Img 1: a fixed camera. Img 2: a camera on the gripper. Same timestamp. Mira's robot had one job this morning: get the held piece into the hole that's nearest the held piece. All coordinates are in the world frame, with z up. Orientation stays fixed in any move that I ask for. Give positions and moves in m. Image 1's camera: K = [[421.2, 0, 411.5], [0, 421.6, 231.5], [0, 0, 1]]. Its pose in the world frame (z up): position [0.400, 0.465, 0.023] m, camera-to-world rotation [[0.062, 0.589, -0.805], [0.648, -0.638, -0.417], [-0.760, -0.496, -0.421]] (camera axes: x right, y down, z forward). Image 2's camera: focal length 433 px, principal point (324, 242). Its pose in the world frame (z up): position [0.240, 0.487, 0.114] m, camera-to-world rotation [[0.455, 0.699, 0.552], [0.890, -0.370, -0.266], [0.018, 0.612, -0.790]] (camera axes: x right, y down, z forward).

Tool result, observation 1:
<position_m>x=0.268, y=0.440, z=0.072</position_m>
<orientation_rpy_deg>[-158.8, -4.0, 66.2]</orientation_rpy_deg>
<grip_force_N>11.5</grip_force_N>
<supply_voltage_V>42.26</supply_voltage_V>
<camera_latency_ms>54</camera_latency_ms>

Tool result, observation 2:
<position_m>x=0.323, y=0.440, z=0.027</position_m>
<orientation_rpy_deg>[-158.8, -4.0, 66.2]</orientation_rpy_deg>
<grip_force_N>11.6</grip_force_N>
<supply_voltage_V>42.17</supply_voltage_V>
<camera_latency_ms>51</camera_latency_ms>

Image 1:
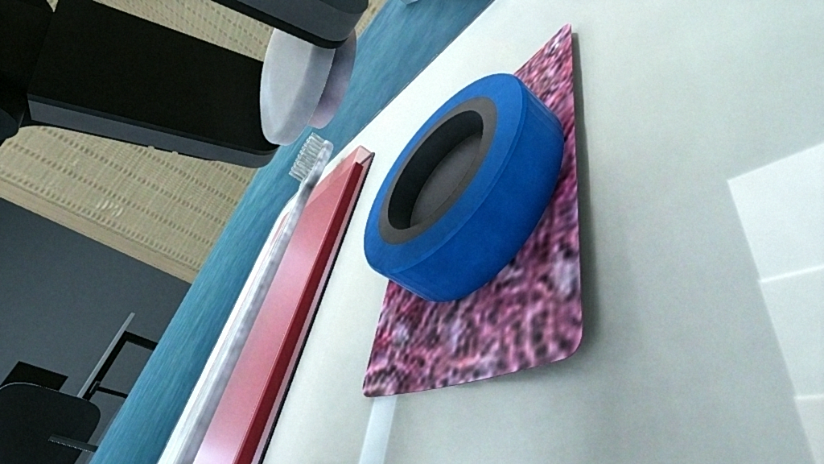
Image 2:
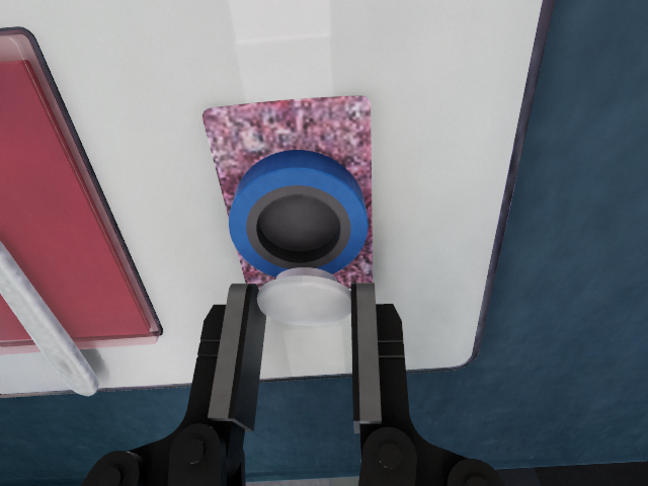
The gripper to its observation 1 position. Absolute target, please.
x=0.268, y=0.440, z=0.072
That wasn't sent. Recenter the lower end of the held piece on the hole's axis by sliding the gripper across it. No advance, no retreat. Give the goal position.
x=0.322, y=0.437, z=0.027
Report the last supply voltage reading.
42.17 V
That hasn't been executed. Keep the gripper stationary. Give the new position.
x=0.323, y=0.440, z=0.027
